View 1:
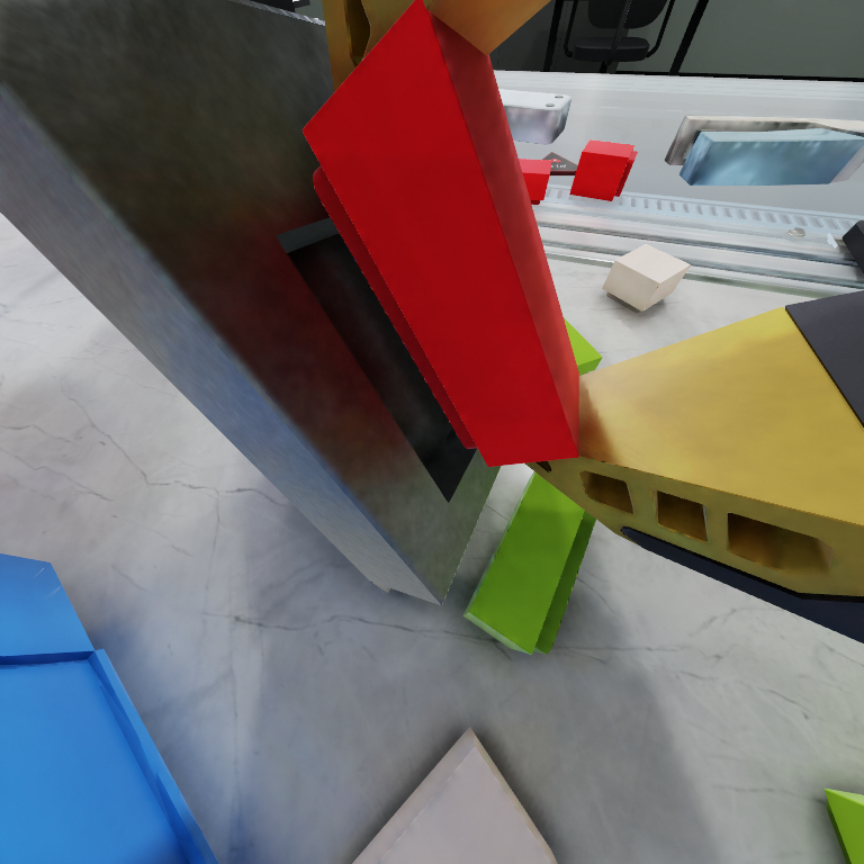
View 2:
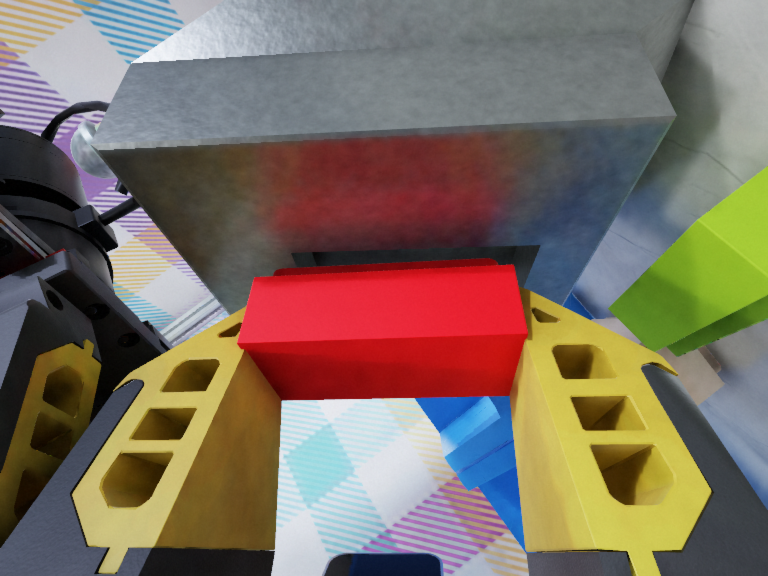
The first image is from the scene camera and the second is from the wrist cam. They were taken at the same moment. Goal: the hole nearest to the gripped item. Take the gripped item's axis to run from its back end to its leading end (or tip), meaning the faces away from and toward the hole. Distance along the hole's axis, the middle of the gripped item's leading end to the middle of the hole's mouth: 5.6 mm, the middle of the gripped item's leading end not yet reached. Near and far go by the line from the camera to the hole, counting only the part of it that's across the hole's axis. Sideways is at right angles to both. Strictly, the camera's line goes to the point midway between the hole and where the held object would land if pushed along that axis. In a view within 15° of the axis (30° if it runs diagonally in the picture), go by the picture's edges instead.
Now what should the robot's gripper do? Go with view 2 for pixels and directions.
Swing the gripped item's back end 7° away from the camera, pivoting on its leading end. Twist it 2° clockwise, as seen from its back end. Shift the gripped item 8 mm right and 3 mm away from the camera. Then slide it straight in.
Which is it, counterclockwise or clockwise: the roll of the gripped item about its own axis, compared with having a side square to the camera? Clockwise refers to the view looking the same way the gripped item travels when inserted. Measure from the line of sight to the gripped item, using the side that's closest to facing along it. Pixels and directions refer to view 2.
Counterclockwise
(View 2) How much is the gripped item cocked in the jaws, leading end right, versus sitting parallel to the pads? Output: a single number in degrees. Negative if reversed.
0
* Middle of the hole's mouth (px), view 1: (418, 361)
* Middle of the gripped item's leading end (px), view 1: (427, 319)
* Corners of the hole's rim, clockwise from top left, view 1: (275, 235), (384, 199), (489, 424), (448, 503)
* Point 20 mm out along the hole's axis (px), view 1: (494, 339)
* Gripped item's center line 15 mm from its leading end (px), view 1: (490, 292)
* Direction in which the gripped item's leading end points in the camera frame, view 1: [-0.82, 0.16, 0.54]
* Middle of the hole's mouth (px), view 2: (414, 281)
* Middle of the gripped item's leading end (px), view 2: (387, 293)
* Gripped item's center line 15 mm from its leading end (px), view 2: (385, 340)
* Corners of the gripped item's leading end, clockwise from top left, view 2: (270, 267), (499, 256), (490, 316), (296, 323)
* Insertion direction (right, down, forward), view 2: [0.01, -0.86, 0.51]
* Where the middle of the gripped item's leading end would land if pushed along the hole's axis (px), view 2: (387, 276)
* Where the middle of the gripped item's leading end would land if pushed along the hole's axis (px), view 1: (409, 326)
